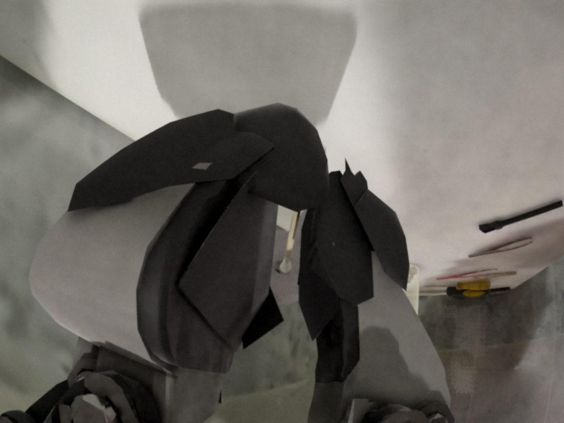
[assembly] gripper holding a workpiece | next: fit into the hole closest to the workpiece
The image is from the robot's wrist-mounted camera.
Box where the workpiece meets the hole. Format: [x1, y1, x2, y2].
[230, 220, 330, 320]
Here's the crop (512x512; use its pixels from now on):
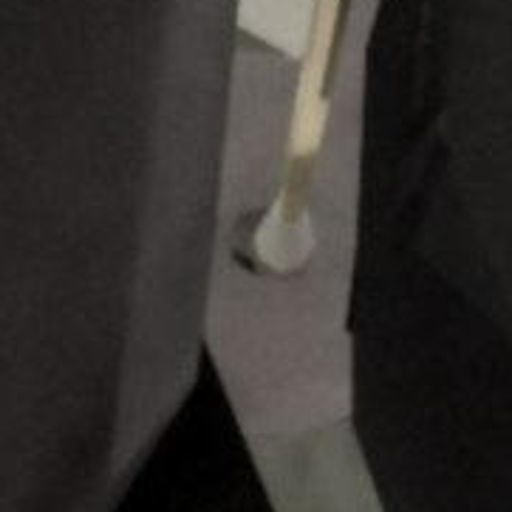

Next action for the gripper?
Tilt the workpiece's tail end 5° right and 10° toward the bottom of the picture, pivoting on its leading end. Shift the workpiece 1.2 mm right and 4.8 mm toward the top of the picture. Then push it straight in.
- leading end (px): x=279, y=261
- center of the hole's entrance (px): x=262, y=241
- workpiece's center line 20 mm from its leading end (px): x=298, y=173
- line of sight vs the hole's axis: 12°
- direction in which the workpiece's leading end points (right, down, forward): [-0.06, 0.52, 0.85]
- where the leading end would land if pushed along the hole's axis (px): x=250, y=288
